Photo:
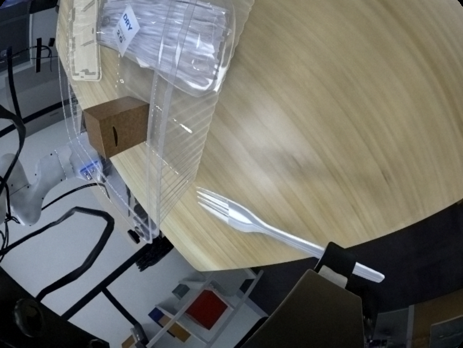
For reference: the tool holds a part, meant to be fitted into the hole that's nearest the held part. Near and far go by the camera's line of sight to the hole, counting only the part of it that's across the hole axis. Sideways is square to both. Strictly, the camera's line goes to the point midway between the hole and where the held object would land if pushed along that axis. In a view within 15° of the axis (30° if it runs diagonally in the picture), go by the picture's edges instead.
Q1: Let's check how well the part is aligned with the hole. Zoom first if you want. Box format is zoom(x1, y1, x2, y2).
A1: zoom(50, 80, 300, 330)
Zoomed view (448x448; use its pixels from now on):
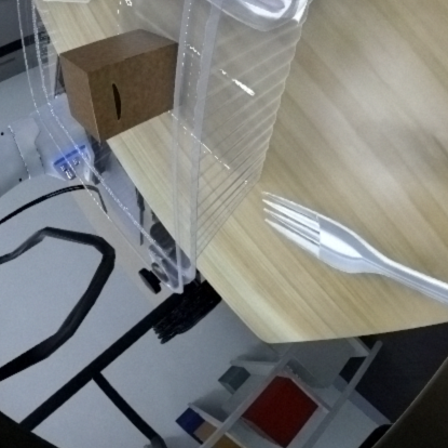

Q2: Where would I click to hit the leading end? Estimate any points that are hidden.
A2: (263, 204)

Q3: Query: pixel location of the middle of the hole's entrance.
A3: (117, 101)

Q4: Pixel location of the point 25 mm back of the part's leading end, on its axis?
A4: (301, 225)

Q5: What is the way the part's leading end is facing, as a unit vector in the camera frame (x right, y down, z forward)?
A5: [-0.79, -0.31, 0.52]

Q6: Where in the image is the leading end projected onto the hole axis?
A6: (252, 190)

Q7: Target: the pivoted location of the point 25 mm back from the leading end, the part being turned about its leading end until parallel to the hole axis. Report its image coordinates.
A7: (303, 230)

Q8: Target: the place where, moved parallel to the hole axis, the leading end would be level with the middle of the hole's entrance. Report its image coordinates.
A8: (130, 115)

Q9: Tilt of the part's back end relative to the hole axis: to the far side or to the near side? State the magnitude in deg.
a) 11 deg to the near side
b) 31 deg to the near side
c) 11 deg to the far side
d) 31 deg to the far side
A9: a

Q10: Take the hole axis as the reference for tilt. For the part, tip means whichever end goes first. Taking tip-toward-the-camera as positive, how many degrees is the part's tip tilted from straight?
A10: -11 degrees

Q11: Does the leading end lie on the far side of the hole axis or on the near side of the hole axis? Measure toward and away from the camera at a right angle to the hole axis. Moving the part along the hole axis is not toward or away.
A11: far side

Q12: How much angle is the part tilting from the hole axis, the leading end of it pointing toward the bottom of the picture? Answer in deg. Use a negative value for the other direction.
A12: +3
